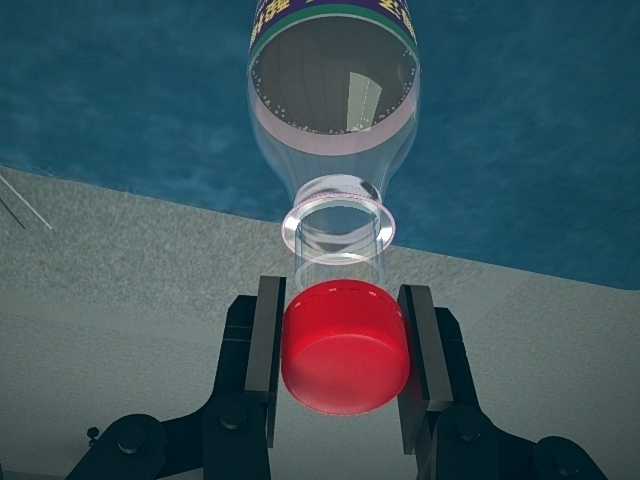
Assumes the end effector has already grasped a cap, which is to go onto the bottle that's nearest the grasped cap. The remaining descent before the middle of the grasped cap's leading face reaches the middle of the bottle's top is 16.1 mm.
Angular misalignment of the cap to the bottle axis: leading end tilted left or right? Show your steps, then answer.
Leading end at (342, 326)
10 mm back along its center line: (344, 355)
If it were straight, that would be at (343, 362)
The difference has a component of 1.1 px right
At about 4.16 px/mm, that's 1.1 / 4.16 = 0.3 mm
Its back end leans asin(0.3 / 10) = 2° that way, so its leading end points left
So: left
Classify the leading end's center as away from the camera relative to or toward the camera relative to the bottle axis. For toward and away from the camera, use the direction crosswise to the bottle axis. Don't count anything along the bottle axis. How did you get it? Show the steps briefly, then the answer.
Leading end at (342, 326), bottle at (339, 279)
Gap along the axis ≈ 16.1 mm
Pushed straight on, it lands at (340, 273)
Its miss has a component of 6.4 px toward the camera
Scale that way ≈ 2.06 px/mm
Offset = 6.4 / 2.06 = 3.1 mm
So: toward
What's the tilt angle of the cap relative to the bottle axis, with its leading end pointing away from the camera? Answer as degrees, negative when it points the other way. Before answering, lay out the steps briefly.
If it were straight, the cap would be seen about 61° from end-on
It's seen about 43° from end-on
Its back end leans 61 - 43 = 18° toward the camera, so its leading end points away from the camera
So: +18
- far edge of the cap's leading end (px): (344, 368)
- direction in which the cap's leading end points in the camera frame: [-0.02, -0.57, 0.82]
